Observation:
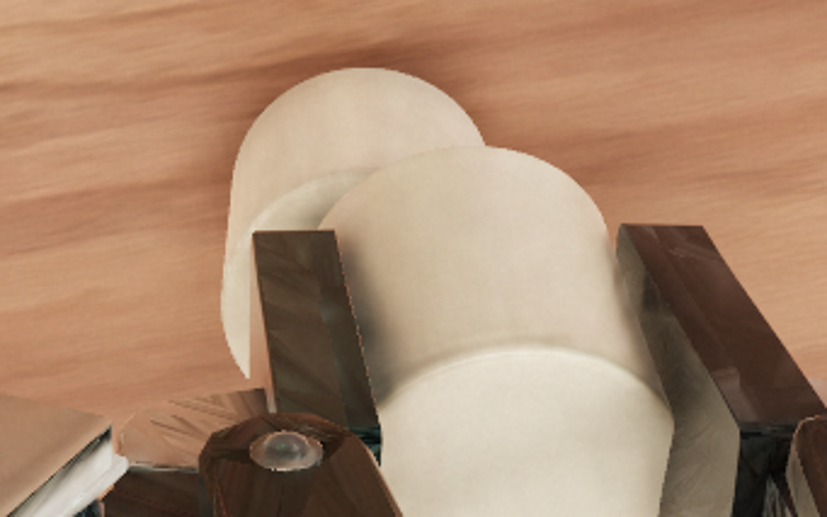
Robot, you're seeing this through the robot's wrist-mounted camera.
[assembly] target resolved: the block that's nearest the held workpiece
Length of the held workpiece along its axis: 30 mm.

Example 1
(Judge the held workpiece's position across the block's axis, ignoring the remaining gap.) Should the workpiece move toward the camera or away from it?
away

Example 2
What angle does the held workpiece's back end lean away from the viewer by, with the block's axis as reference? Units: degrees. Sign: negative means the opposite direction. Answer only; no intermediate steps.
10

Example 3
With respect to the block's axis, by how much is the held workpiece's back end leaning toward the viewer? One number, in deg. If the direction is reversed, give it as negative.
-10

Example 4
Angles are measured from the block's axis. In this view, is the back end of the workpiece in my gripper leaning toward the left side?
No

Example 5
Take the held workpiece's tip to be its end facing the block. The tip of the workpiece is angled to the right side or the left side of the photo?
It is angled to the left side.

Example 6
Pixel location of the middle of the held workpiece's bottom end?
(455, 271)

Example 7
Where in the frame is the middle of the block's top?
(369, 309)

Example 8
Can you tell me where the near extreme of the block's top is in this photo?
(348, 172)

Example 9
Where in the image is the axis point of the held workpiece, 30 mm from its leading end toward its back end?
(507, 487)

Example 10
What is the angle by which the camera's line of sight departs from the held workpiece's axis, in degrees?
37 deg

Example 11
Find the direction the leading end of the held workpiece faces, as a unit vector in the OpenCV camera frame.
[-0.03, -0.55, 0.83]

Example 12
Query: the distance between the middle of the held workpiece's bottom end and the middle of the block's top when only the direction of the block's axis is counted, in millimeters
2.9 mm

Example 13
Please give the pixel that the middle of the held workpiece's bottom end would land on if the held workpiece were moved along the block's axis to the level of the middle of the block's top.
(453, 258)

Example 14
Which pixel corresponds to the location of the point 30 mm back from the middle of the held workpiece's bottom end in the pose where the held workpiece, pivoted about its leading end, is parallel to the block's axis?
(487, 435)

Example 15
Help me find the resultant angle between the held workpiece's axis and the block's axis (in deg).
11 deg
